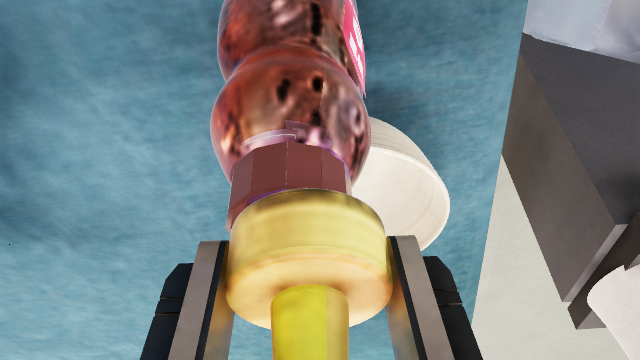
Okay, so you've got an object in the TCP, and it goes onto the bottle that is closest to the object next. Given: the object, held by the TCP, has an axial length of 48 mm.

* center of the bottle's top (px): (290,227)
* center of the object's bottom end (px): (308,234)
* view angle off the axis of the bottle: 55°
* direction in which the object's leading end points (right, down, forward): [-0.04, -0.74, 0.67]
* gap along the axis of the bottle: 0.0026 m
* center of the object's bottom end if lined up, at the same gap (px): (289,234)
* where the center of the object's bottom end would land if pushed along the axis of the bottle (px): (307,226)
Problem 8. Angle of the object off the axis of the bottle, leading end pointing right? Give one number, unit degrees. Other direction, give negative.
0
